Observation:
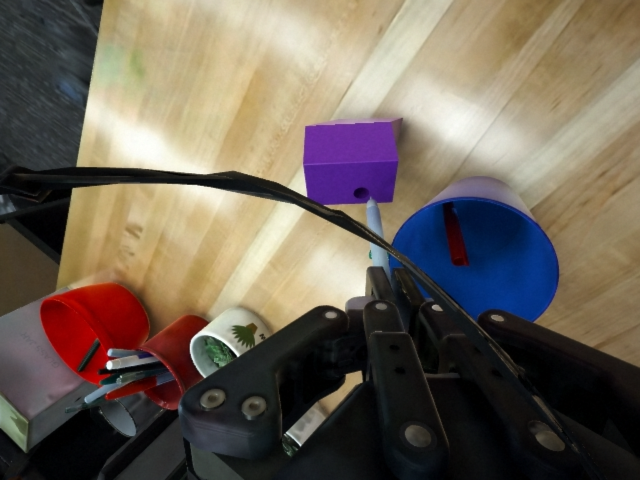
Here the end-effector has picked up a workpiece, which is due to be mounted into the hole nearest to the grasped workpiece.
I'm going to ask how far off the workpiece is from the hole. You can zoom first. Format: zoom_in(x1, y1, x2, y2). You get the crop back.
zoom_in(320, 140, 420, 240)
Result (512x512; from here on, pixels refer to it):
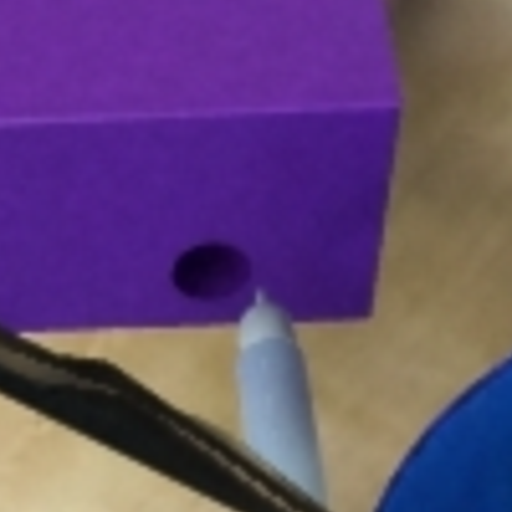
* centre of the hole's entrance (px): [211, 271]
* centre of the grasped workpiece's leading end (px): [260, 290]
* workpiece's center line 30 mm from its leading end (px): [284, 457]
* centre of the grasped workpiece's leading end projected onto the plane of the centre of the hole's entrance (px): [256, 250]

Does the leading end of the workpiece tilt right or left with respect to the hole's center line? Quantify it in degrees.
left, 0.9°

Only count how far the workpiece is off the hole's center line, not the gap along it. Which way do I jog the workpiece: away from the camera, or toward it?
away

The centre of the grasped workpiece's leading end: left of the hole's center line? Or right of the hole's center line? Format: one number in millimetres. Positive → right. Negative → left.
+5.8

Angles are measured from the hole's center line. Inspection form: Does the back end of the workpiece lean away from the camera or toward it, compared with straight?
The back end leans 7.2° toward the camera.
